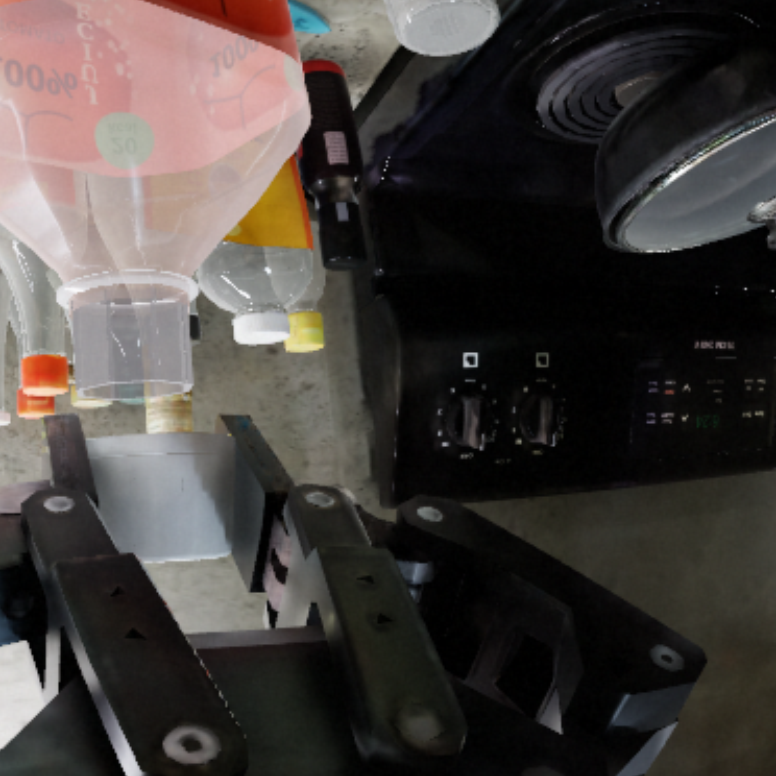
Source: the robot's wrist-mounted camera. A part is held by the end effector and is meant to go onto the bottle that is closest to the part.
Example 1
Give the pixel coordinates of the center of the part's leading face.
[154, 441]
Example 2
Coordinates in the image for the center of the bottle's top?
[134, 390]
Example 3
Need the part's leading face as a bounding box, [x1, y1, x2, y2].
[74, 431, 234, 448]
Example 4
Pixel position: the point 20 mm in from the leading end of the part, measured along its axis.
[158, 540]
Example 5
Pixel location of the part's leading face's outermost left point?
[74, 444]
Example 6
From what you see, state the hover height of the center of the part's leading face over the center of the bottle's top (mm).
12.5 mm
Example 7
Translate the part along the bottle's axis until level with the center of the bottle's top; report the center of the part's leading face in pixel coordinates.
[151, 380]
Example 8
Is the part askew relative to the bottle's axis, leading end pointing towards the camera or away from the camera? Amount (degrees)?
0°
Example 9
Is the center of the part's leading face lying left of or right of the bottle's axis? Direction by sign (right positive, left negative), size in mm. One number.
3.8
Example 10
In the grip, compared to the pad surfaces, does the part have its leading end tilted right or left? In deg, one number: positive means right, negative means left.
-1
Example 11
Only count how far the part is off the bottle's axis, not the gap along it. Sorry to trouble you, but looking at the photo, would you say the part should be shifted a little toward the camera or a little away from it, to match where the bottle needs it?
away
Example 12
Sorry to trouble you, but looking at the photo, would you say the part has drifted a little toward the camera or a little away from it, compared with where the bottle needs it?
toward
